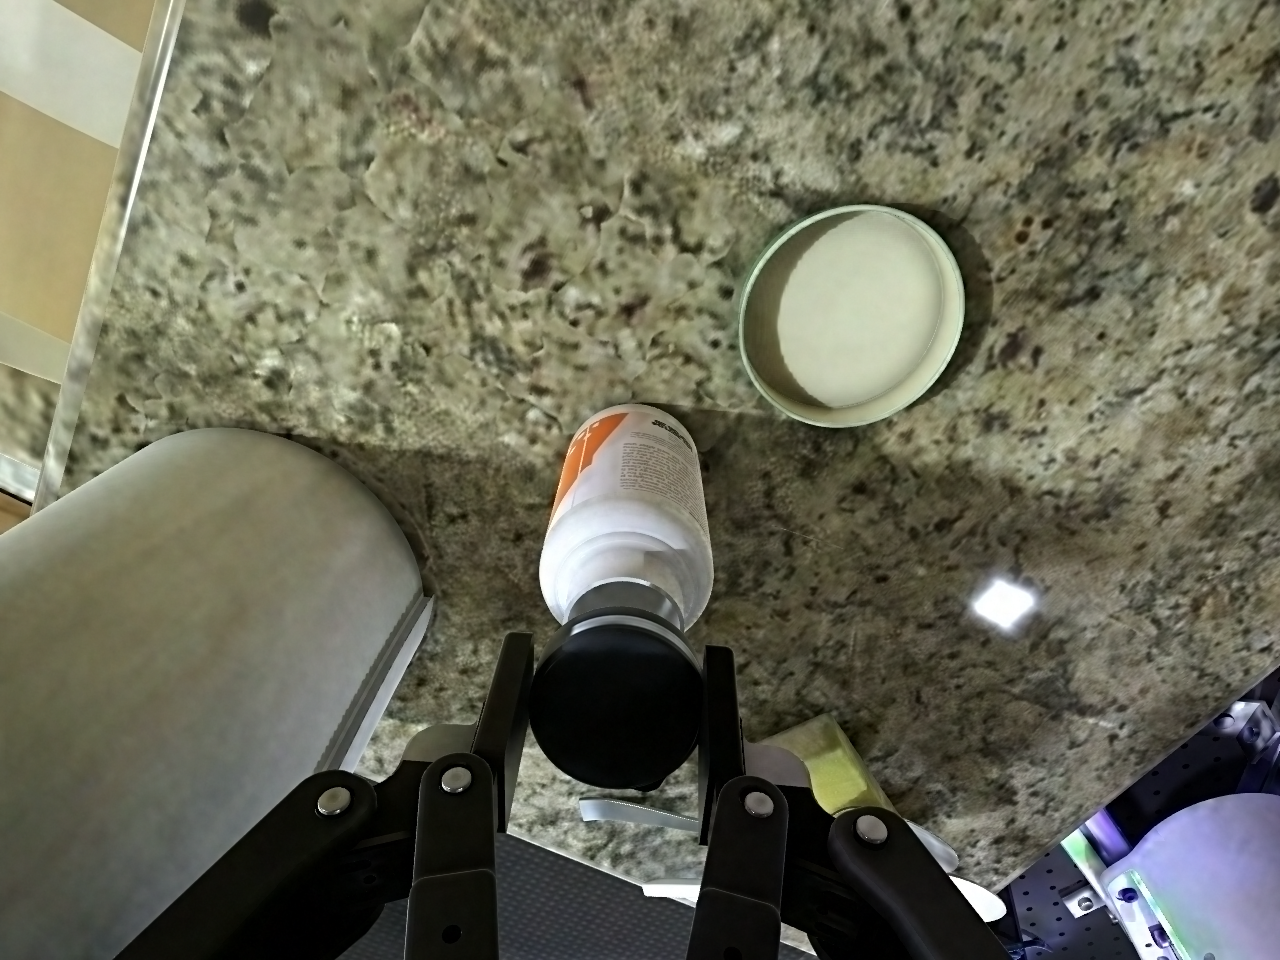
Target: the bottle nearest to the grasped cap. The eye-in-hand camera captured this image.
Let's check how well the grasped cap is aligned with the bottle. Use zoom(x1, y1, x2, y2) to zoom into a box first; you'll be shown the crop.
zoom(480, 480, 800, 800)
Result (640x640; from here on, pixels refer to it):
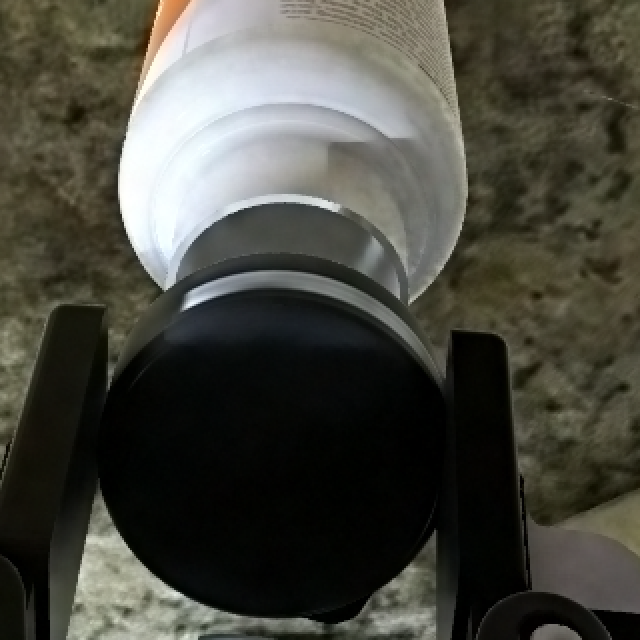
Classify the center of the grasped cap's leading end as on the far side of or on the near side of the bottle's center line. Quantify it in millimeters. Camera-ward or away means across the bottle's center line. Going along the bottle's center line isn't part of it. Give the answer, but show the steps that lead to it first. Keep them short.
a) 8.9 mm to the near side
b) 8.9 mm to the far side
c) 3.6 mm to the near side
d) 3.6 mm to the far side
Leading end at x=278, y=405, bottle at x=287, y=297
Gap along the axis ≈ 16.4 mm
Pushed straight on, it lands at x=283, y=319
Its miss has a component of 22.5 px to the far side
Scale that way ≈ 6.22 px/mm
Offset = 22.5 / 6.22 = 3.6 mm
So: d
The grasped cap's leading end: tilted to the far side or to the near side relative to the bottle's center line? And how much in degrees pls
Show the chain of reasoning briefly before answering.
Leading end at x=278, y=405
10 mm back along its center line: x=275, y=450
If it were straight, that would be at x=275, y=465
The difference has a component of 13.9 px to the near side
At about 6.69 px/mm, that's 13.9 / 6.69 = 2.1 mm
Its rear end leans asin(2.1 / 10) = 12° that way, so its leading end points to the far side
So: Far side, 12 degrees
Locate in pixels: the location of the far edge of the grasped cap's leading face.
x=270, y=552
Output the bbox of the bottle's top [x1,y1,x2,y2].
[165, 194, 408, 392]
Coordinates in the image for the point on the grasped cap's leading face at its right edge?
x=445, y=415
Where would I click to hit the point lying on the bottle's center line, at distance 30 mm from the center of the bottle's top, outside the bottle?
x=277, y=464
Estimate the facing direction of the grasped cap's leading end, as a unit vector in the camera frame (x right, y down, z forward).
[0.01, -0.24, 0.97]
